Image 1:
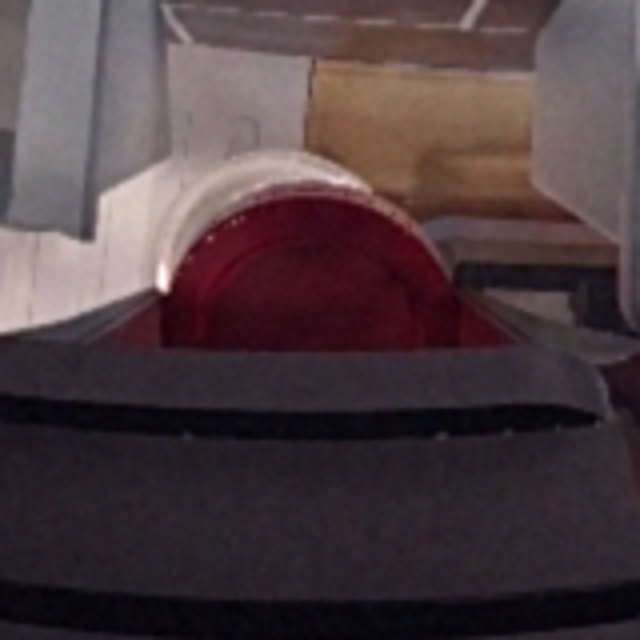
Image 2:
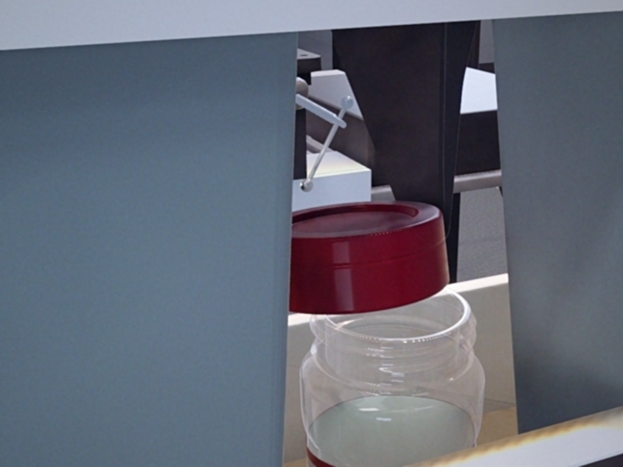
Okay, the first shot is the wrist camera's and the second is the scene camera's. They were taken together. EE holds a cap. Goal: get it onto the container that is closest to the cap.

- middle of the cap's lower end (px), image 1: (310, 315)
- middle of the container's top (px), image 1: (269, 274)
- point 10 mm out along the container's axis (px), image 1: (265, 277)
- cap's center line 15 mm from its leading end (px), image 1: (309, 338)
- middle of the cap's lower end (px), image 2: (354, 286)
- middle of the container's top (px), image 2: (393, 306)
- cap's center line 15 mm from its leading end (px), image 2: (349, 225)
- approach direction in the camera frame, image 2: [0.02, 0.94, 0.34]
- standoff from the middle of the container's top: 4.1 mm
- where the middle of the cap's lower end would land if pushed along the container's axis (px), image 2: (354, 302)
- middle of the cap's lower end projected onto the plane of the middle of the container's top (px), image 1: (311, 313)

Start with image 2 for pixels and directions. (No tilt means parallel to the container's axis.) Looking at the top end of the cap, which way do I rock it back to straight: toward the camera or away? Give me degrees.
Toward the camera, 7.9°

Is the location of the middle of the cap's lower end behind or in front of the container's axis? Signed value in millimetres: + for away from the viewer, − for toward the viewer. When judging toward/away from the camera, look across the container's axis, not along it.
2.0

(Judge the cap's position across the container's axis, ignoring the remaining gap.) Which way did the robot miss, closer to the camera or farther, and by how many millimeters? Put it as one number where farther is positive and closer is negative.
+2.0 mm
